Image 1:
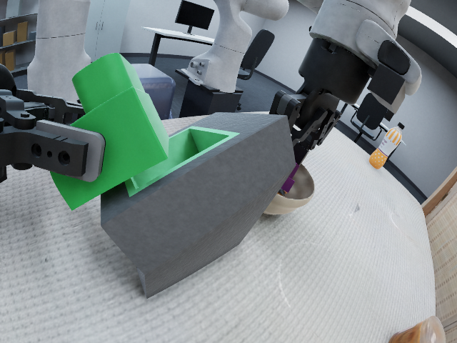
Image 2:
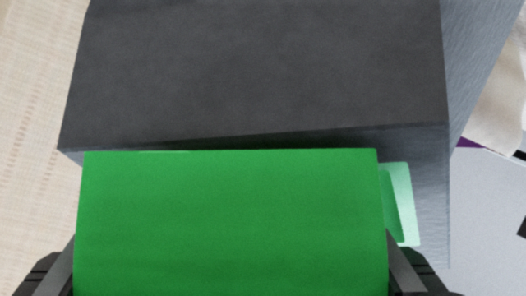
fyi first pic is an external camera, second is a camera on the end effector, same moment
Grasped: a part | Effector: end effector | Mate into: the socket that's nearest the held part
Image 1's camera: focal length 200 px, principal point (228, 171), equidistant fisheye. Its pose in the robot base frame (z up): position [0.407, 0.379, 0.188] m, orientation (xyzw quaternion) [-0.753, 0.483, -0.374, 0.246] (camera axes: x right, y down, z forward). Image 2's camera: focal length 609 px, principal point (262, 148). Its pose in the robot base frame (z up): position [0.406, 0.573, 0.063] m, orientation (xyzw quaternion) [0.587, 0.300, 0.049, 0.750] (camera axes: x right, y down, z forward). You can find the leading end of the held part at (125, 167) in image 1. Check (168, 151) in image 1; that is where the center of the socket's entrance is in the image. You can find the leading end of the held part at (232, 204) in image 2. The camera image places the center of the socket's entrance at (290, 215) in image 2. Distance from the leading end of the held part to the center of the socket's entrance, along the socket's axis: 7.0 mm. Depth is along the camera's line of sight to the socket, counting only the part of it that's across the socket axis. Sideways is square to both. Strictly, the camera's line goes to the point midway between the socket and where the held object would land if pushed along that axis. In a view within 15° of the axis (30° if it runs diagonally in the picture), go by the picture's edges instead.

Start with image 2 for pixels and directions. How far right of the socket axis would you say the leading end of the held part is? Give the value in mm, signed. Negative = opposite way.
-16.5

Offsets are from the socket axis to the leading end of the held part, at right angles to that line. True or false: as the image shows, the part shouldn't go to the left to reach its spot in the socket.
True

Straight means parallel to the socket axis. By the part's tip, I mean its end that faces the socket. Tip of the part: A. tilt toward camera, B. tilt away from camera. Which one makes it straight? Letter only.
A

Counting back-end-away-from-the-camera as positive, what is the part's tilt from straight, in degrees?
-3 degrees

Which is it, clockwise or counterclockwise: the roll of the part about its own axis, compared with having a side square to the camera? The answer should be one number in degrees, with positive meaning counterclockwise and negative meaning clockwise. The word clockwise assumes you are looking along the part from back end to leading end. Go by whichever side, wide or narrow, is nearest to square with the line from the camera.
+1

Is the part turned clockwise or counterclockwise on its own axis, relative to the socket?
Clockwise

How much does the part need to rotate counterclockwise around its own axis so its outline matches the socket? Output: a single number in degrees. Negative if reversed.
+17

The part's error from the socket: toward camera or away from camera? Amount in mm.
Toward camera, 28.4 mm.

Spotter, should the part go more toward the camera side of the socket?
No
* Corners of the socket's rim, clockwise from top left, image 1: (124, 163), (189, 128), (230, 135), (135, 189)
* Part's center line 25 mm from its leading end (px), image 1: (106, 132)
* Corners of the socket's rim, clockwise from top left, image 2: (148, 183), (388, 170), (406, 242), (224, 246)
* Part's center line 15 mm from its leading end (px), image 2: (232, 260)
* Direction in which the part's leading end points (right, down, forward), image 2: [-0.03, -0.89, 0.45]
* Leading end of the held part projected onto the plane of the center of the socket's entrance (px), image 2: (234, 179)
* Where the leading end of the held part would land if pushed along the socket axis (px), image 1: (130, 176)
